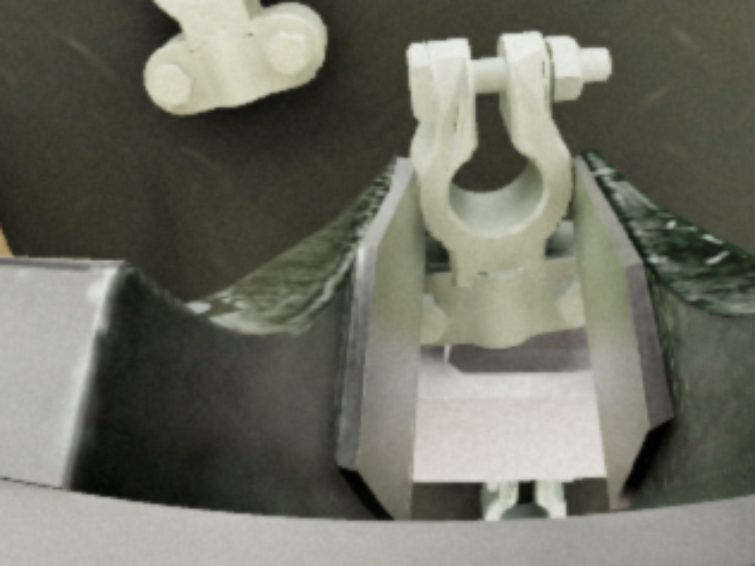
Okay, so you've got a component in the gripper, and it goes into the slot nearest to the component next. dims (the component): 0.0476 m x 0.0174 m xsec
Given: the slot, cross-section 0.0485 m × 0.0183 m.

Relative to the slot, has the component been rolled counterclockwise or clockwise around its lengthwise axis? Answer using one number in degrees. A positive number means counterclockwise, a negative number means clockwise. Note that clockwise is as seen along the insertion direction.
+6

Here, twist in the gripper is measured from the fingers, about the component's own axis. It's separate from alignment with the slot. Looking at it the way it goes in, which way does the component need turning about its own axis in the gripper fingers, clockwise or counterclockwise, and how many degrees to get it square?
7° clockwise

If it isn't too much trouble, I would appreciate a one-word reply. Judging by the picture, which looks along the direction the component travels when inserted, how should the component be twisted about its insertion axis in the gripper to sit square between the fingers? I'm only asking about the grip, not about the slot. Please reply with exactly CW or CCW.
CW

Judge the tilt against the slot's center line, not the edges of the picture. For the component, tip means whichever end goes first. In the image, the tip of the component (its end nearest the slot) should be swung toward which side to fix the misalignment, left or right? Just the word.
left

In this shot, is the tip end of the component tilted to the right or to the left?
It's tilted to the right.

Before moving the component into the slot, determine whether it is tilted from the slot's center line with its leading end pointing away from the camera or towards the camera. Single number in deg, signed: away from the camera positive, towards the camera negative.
-10

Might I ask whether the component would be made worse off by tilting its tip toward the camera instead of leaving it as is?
Yes

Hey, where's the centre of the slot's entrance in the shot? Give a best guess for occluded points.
(561, 336)

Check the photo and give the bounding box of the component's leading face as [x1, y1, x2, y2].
[402, 287, 595, 351]

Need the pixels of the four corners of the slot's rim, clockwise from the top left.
(445, 304), (665, 299), (681, 365), (445, 373)

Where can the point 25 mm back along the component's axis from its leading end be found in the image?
(493, 223)

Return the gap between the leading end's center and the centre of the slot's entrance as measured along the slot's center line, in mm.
5

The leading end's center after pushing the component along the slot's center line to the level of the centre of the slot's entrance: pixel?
(496, 336)
